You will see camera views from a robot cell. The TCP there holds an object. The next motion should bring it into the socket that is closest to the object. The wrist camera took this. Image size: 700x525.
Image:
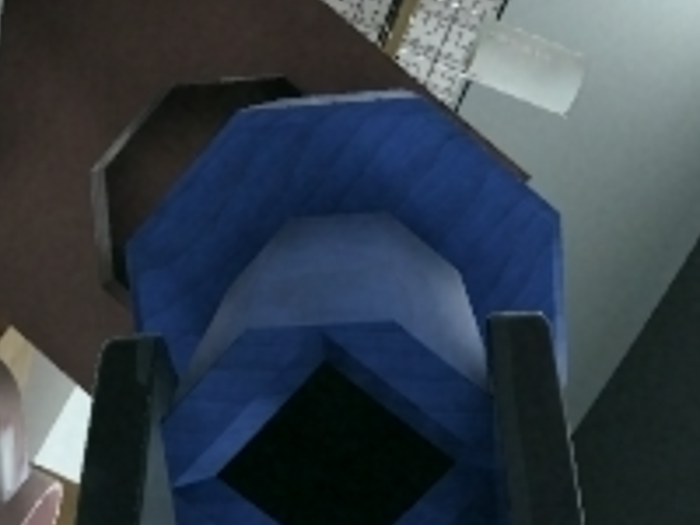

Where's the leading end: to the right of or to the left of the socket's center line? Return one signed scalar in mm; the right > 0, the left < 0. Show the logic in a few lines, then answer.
Leading end at (354, 234), socket at (233, 221)
Gap along the axis ≈ 10.4 mm
Pushed straight in, it lands at (354, 229)
Its miss has a component of 120.9 px to the right
Scale that way ≈ 4.56 px/mm
Offset = 120.9 / 4.56 = 26.5 mm
Answer: 26.5
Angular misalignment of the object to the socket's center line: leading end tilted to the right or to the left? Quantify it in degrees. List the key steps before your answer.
Leading end at (354, 234)
50 mm back along its center line: (349, 302)
If it were straight, that would be at (358, 269)
The difference has a component of 8.9 px to the left
At about 6.28 px/mm, that's 8.9 / 6.28 = 1.4 mm
Its rear end leans asin(1.4 / 50) = 2° that way, so its leading end points to the right
Answer: 2° right
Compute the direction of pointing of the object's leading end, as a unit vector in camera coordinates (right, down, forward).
[0.04, -0.03, 1.00]
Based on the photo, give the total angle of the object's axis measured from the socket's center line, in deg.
7
